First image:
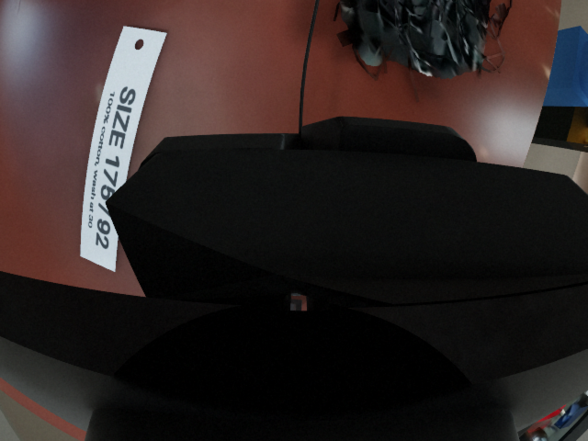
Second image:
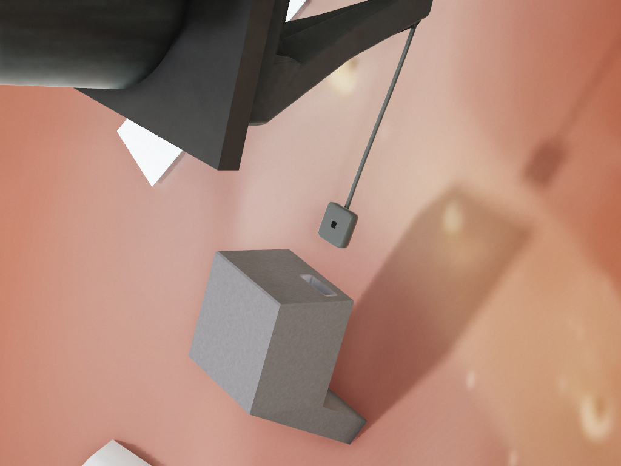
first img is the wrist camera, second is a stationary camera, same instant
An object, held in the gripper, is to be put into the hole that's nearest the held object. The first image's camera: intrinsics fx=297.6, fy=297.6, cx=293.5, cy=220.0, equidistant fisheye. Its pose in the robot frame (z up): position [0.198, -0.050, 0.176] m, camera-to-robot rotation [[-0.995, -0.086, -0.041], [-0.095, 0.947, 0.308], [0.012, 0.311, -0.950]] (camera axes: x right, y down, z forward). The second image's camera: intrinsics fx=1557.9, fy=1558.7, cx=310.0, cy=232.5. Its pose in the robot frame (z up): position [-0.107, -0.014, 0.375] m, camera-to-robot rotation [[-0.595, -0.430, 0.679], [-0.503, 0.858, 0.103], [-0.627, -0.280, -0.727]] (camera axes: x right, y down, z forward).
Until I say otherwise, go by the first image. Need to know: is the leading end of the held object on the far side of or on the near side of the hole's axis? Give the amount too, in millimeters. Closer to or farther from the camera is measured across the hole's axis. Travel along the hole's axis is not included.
near side, 2.5 mm
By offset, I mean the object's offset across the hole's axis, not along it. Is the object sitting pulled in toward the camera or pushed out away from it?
Pulled in toward the camera, 2.5 mm.
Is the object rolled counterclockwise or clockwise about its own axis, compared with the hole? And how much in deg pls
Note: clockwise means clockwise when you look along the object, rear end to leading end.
counterclockwise, 3°
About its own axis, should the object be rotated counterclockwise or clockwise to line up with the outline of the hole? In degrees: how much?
clockwise, 3°
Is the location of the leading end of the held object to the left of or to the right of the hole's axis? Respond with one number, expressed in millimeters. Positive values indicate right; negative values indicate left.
3.3
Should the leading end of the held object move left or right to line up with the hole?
left
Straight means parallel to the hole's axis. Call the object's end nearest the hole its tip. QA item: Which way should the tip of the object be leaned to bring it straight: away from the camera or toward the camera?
The tip should be leaned 8° away from the camera.
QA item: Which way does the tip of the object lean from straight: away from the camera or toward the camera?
The tip leans 8° toward the camera.
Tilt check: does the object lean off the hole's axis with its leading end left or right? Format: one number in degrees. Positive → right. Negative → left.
2
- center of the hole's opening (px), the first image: x=283, y=306
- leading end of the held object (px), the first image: x=291, y=294
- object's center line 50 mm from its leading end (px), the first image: x=298, y=206
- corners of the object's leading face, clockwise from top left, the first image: x=280, y=291, x=301, y=292, x=301, y=296, x=280, y=295
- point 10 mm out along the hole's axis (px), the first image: x=284, y=295
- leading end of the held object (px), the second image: x=331, y=243
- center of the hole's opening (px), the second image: x=318, y=285
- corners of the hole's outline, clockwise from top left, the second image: x=300, y=275, x=312, y=275, x=336, y=294, x=324, y=295
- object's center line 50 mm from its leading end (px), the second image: x=393, y=79
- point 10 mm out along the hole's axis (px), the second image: x=327, y=254
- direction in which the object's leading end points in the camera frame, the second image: [-0.34, 0.91, 0.23]
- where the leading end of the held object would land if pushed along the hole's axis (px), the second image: x=317, y=290
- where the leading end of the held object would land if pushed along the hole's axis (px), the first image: x=288, y=310
